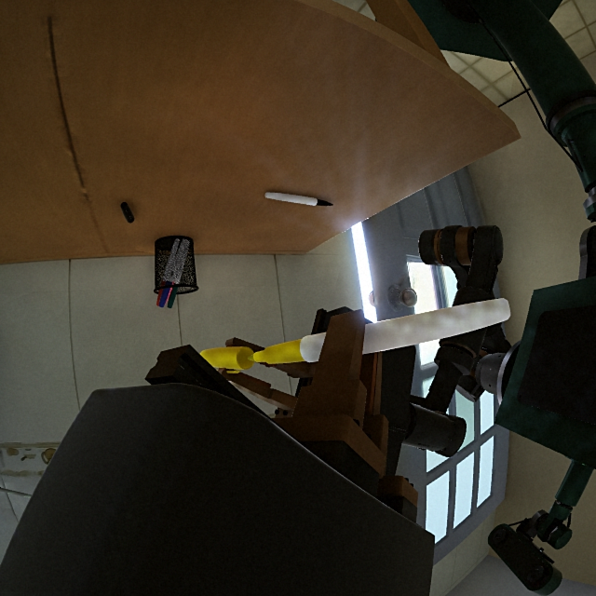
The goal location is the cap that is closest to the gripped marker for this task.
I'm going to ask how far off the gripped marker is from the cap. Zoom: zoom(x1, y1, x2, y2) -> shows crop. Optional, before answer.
zoom(170, 310, 290, 430)
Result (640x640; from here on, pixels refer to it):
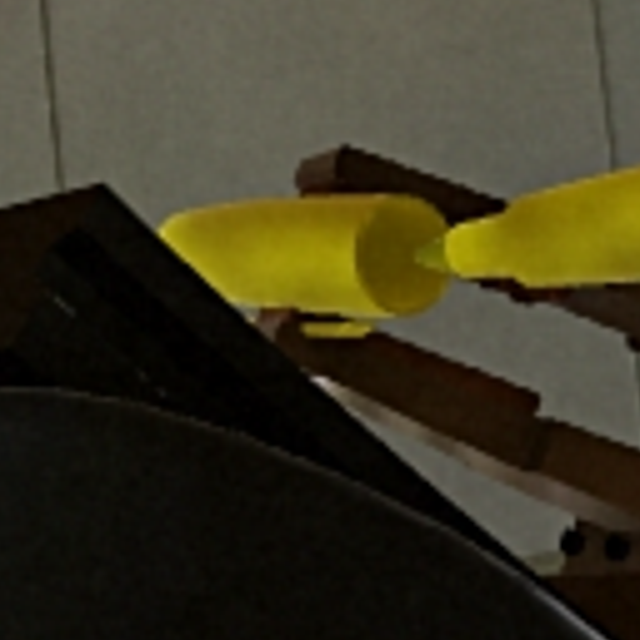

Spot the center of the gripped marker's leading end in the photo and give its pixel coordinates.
[417, 257]

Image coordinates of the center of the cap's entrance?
[405, 255]

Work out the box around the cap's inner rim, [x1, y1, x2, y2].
[360, 202, 448, 308]

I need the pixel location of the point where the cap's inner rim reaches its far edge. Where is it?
[449, 256]

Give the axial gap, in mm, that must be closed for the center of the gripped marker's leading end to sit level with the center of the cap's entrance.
15.3 mm

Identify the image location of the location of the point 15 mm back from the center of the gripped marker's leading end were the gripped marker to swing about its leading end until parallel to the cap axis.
[512, 258]

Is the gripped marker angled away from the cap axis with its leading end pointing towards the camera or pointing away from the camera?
towards

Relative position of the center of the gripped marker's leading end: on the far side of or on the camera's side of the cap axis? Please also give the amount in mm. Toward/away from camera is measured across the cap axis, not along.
8.9 mm to the camera's side

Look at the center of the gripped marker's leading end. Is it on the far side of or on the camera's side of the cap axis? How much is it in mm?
8.9 mm to the camera's side

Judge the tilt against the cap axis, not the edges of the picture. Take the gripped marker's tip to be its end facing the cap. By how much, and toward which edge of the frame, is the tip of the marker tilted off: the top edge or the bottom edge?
6° toward the bottom edge

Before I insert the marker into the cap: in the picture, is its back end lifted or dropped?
Lifted
